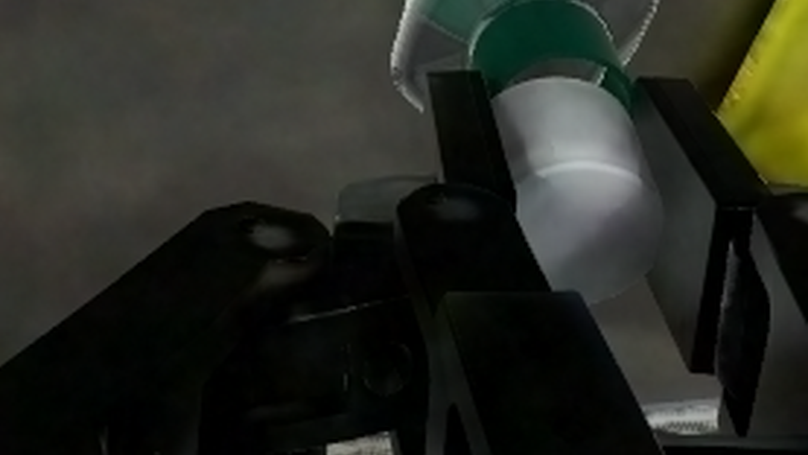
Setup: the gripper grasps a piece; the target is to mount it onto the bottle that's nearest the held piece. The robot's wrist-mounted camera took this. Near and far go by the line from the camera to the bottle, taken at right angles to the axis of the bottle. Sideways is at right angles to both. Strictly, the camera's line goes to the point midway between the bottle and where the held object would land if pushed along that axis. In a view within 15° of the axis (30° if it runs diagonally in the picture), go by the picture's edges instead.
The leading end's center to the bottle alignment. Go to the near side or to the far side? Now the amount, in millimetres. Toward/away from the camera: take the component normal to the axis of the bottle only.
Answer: 3.1 mm to the near side
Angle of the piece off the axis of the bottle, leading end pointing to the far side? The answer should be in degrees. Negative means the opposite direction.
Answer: -5
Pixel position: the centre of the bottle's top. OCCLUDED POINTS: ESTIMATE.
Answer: (560, 119)
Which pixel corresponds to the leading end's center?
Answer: (547, 149)
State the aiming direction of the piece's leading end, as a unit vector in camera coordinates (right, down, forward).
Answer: [0.00, -0.54, 0.84]
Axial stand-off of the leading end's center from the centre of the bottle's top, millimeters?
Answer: 1.0 mm
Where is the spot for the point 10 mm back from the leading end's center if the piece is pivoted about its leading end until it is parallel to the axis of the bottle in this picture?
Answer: (559, 190)
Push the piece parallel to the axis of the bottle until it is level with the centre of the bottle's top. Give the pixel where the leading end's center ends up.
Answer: (545, 145)
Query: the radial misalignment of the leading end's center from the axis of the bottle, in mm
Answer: 4.2
